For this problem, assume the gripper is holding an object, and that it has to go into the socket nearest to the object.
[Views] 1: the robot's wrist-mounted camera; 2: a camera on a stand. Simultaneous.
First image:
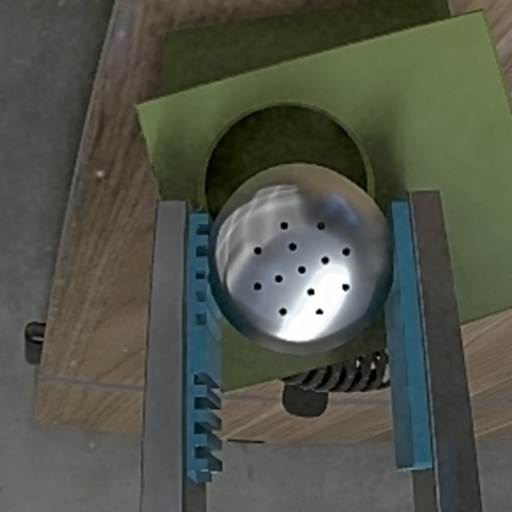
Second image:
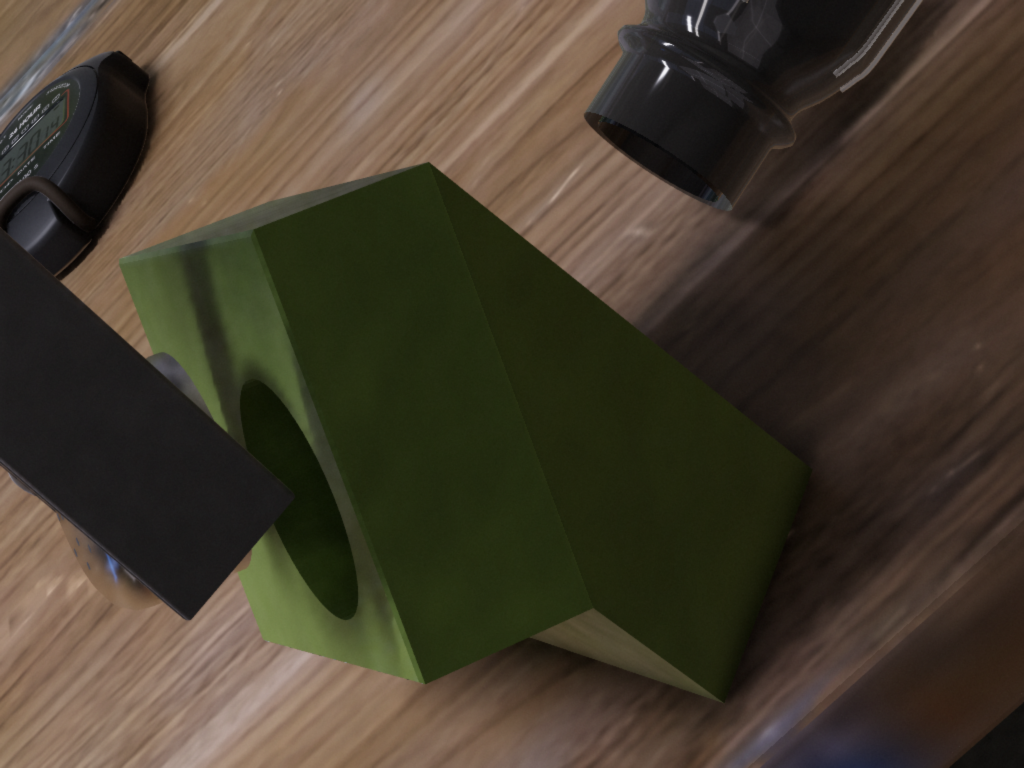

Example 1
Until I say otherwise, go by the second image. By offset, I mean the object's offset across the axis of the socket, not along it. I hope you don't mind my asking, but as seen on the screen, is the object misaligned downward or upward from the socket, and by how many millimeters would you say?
Upward, 11 mm

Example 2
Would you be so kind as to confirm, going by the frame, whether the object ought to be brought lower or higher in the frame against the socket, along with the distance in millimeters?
Lower, 11 mm

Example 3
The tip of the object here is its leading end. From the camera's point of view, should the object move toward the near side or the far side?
Toward the far side.

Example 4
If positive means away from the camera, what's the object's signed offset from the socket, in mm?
-2 mm
